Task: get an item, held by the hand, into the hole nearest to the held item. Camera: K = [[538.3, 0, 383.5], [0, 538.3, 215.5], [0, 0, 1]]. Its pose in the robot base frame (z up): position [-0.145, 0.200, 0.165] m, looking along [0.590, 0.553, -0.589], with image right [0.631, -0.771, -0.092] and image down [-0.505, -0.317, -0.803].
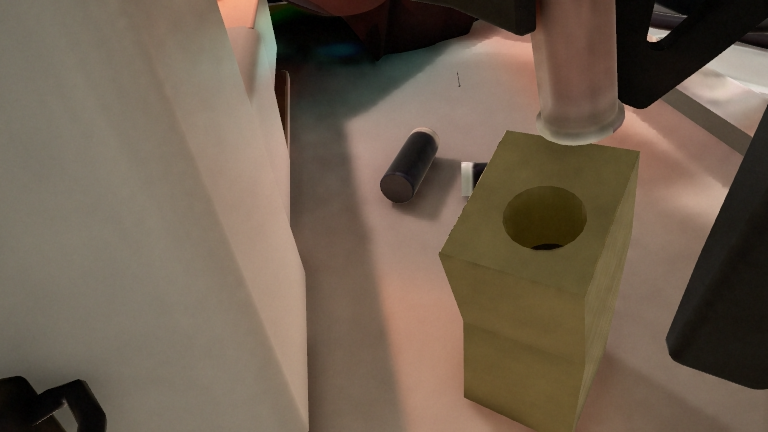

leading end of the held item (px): (579, 122)
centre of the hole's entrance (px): (543, 216)
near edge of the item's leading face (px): (582, 147)
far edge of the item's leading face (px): (577, 99)
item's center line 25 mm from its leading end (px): (570, 13)
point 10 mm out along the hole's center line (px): (541, 191)
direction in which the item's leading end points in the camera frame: [0.29, 0.72, 0.63]
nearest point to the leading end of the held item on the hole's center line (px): (536, 147)
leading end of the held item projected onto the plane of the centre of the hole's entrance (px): (580, 194)
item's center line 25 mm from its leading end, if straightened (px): (577, 22)
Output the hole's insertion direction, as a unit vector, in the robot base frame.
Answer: [0.31, 0.00, -0.95]
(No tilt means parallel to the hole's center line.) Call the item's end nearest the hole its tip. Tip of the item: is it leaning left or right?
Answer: Right.
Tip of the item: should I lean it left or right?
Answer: Left.
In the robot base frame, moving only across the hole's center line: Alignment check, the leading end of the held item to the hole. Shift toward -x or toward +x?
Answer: -x
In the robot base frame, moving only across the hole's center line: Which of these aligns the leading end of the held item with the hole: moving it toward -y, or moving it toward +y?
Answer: +y
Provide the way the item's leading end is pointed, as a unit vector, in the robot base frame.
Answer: [0.19, -0.11, -0.98]
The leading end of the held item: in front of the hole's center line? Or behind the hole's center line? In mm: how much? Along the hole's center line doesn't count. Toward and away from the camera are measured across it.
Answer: behind, 7 mm
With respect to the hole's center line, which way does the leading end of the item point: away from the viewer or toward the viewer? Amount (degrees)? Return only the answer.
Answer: toward, 9°
